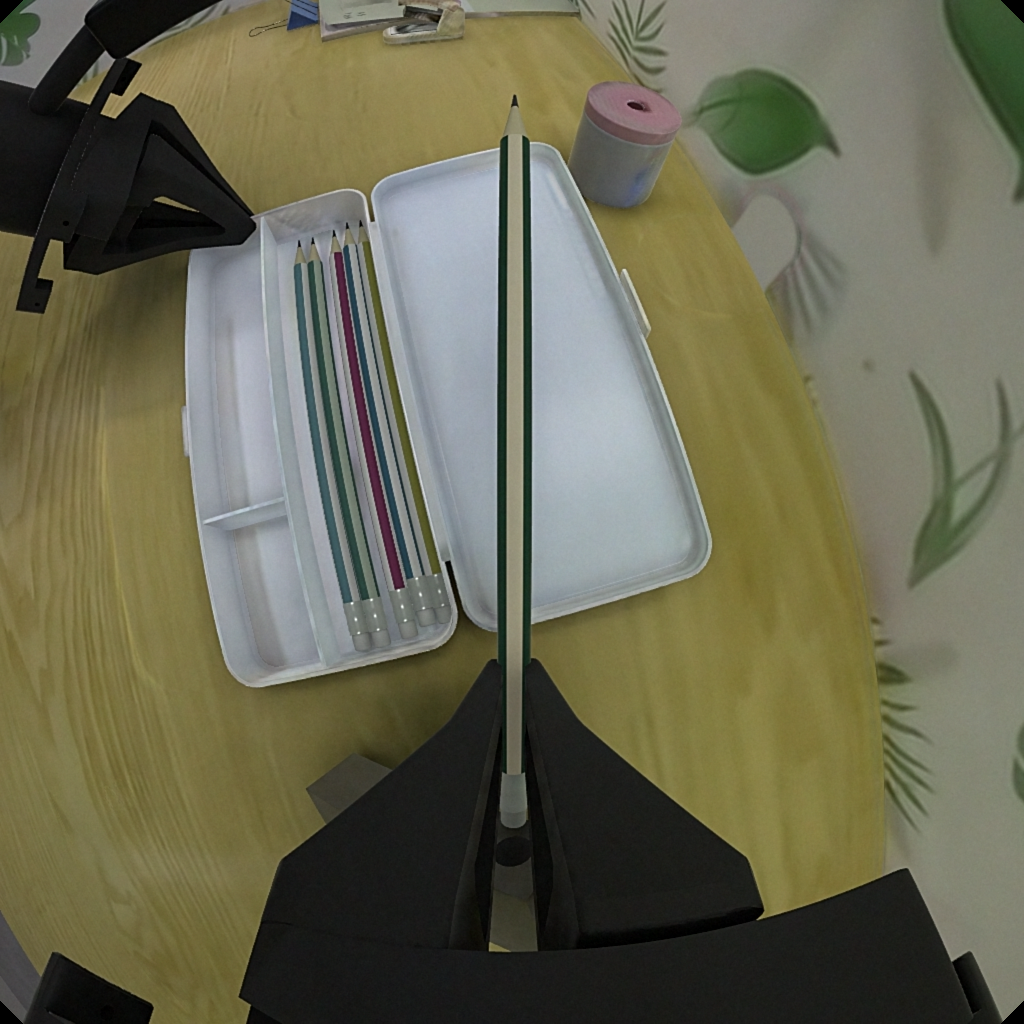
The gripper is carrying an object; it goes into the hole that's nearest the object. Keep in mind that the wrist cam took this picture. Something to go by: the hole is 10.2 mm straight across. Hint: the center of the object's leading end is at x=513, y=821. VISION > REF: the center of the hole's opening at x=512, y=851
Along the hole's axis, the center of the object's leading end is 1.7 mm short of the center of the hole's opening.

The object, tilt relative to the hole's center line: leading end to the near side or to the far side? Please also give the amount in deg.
5° to the near side

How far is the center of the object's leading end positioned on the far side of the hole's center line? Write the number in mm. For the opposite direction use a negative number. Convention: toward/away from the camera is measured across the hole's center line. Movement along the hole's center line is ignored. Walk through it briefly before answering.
Leading end at x=513, y=821, hole at x=512, y=851
Gap along the axis ≈ 1.7 mm
Pushed straight in, it lands at x=514, y=825
Its miss has a component of 23.9 px to the far side
Scale that way ≈ 2.76 px/mm
Offset = 23.9 / 2.76 = 8.7 mm
Answer: +8.7

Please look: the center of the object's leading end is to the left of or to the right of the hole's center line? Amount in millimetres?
2.6 mm right

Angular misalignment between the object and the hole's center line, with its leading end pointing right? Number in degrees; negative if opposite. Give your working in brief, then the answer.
Leading end at x=513, y=821
50 mm back along its center line: x=514, y=649
If it were straight, that would be at x=464, y=666
The difference has a component of 53.4 px right
At about 4.6 px/mm, that's 53.4 / 4.6 = 11.6 mm
Its tail end leans asin(11.6 / 50) = 13° that way, so its leading end points left
Answer: -13
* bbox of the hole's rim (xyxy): [492, 836, 533, 866]
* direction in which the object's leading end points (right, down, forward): [0.00, 1.00, 0.07]
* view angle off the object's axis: 49°
